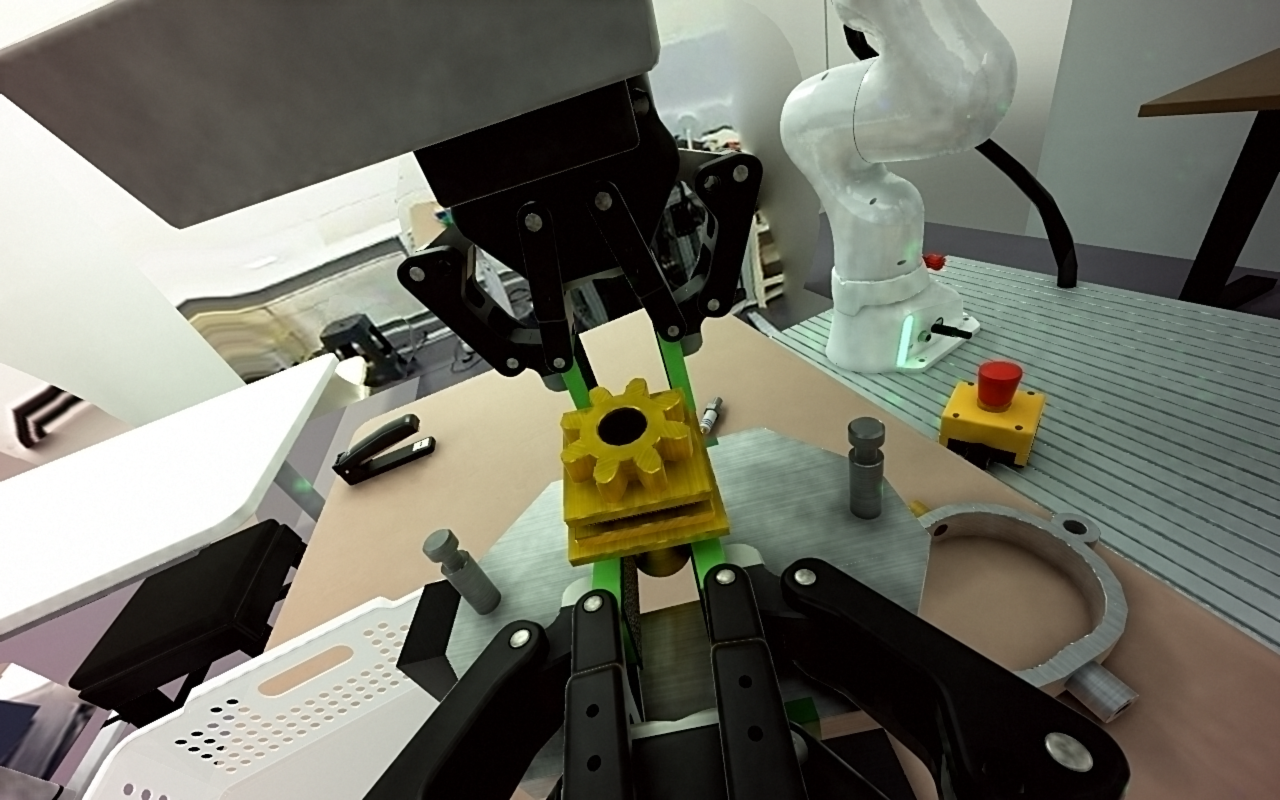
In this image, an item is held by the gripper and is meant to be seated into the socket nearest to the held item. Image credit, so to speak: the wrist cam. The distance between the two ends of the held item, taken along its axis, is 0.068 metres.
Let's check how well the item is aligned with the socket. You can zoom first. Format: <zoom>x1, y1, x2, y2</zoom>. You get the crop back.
<zoom>490, 330, 840, 680</zoom>
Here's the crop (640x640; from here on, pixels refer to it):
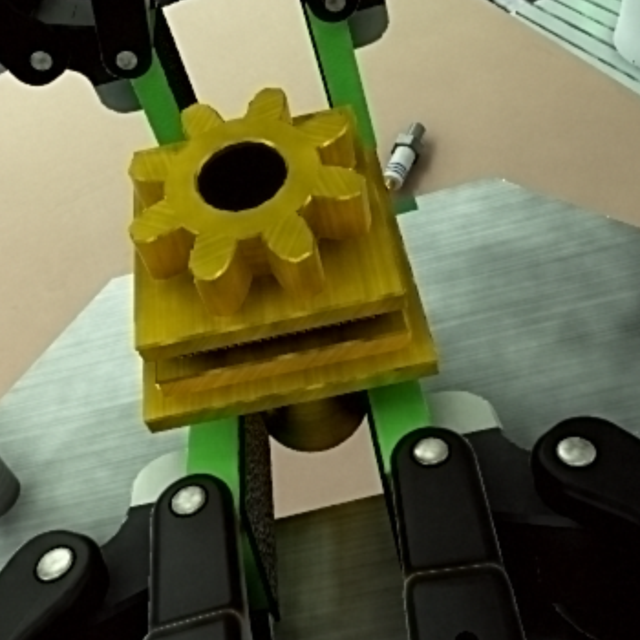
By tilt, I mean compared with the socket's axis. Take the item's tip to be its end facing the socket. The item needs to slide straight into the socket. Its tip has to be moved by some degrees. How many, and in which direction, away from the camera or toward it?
12 degrees, toward the camera.
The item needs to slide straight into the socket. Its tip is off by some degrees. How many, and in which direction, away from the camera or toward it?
12 degrees, away from the camera.
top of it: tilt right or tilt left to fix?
left
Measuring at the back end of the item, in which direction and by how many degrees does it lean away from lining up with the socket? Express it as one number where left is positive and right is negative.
-2°
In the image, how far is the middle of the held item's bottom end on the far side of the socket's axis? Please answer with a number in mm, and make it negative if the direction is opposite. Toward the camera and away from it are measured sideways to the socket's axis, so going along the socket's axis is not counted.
3
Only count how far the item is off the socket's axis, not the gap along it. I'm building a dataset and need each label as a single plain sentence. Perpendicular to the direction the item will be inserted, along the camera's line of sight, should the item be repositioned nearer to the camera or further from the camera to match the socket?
It should be repositioned nearer to the camera.
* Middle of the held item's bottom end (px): [312, 397]
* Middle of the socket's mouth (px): [329, 414]
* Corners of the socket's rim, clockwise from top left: [235, 363], [400, 321], [444, 477], [244, 525]
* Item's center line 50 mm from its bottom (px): [265, 249]
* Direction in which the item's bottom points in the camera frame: [0.18, 0.68, 0.71]
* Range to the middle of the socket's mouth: 16.8 cm
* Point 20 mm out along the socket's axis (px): [303, 348]
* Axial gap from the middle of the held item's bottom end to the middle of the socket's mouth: 3 mm
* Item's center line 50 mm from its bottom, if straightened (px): [237, 208]
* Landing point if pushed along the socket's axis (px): [316, 406]
